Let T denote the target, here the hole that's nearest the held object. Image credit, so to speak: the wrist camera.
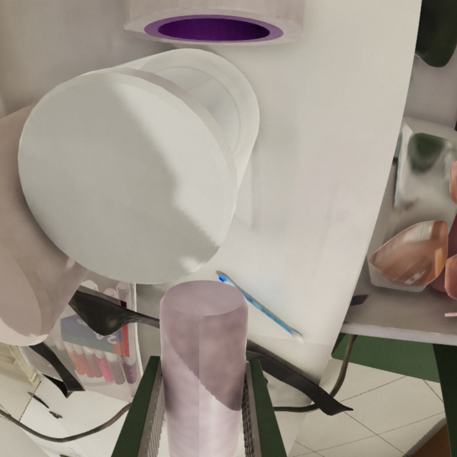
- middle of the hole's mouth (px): (213, 31)
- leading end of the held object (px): (204, 296)
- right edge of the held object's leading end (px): (246, 296)
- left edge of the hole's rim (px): (157, 31)
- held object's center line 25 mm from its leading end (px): (203, 347)
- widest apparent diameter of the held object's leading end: 84 px
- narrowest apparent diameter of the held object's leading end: 38 px
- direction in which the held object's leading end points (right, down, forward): [0.04, -0.91, -0.42]
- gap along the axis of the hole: 101 mm
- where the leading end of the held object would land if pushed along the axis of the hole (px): (211, 28)
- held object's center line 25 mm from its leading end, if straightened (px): (203, 344)
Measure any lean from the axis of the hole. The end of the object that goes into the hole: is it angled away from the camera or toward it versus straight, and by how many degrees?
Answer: Away from the camera, 3.7°
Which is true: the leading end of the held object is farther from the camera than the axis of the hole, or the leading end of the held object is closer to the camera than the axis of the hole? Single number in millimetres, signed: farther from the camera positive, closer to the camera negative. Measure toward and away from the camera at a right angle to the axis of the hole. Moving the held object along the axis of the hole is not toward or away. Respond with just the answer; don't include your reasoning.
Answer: -4
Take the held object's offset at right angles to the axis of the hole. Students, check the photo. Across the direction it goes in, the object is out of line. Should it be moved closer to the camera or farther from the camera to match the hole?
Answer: Farther
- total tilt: 3.7°
